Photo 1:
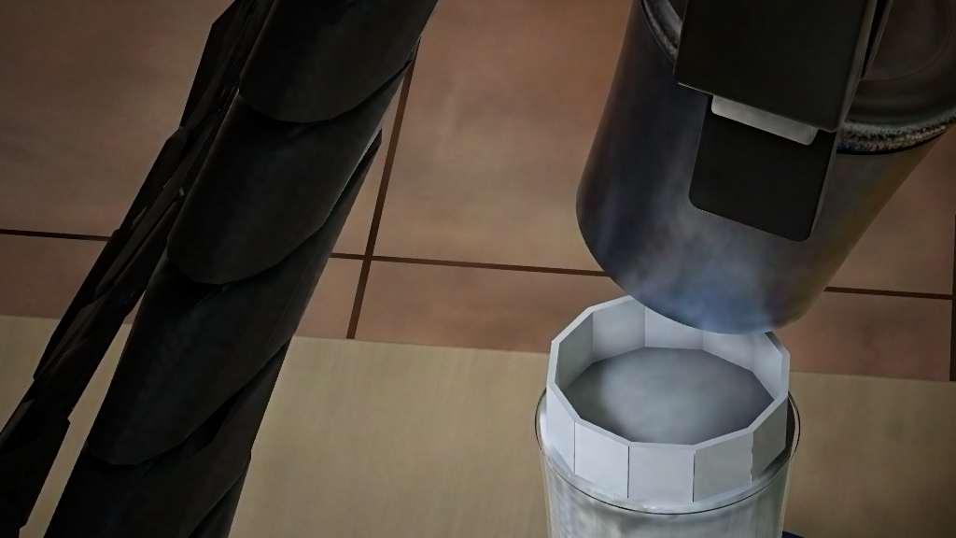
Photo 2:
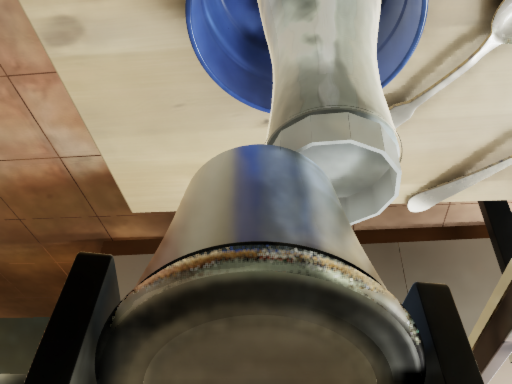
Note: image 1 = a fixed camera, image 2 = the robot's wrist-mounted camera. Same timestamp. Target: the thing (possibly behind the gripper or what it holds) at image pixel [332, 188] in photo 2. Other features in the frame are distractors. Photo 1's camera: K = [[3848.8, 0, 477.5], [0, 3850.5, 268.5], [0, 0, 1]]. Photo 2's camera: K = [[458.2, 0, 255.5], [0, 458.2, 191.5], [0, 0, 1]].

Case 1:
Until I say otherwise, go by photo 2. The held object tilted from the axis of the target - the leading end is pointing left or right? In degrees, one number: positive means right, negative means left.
-4
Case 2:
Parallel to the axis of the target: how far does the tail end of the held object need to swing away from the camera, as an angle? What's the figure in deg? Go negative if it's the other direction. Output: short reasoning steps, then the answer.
If it were straight, the held object would be seen about 53° from end-on
It's seen about 34° from end-on
Its tail end leans 53 - 34 = 19° closer to the camera, so its leading end points farther from the camera
Final answer: +19
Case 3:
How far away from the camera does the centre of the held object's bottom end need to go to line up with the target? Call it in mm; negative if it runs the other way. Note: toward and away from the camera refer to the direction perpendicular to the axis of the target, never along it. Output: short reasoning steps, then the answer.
Photo 2: leading end at (260,214), target at (332,188)
Photo 1: leading end at (701,234), target at (669,368)
Let g be the gap along the axis, d the offset away from photo 2's camera, and s the offset to the right in photo 2
s ≈ -23.1 mm
In photo 2 it looks 6.4 mm out along the axis: 0.76 g + 0.65 d + 0.06 s = 6.4
In photo 1 it looks 5.2 mm across the axis (right is positive): -0.99 d - 0.11 s = 5.2
Solving: g = 12.5 mm, d = -2.7 mm
Final answer: +2.7
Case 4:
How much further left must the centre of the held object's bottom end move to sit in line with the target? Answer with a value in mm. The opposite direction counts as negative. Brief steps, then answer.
Leading end at (260,214), target at (332,188)
Gap along the axis ≈ 12.6 mm
Pushed straight on, it lands at (261,183)
Its miss has a component of 70.9 px left
Scale that way ≈ 3.06 px/mm
Offset = 70.9 / 3.06 = 23.2 mm
Final answer: -23.2
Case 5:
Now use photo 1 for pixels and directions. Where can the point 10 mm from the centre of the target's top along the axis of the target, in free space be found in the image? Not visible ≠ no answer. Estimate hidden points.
(670,325)
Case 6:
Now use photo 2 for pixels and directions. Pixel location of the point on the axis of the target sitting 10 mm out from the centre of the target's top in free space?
(334,212)
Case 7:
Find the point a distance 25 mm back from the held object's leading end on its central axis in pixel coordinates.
(260,267)
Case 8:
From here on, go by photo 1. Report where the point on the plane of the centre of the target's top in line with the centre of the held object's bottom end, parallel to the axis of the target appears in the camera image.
(699,288)
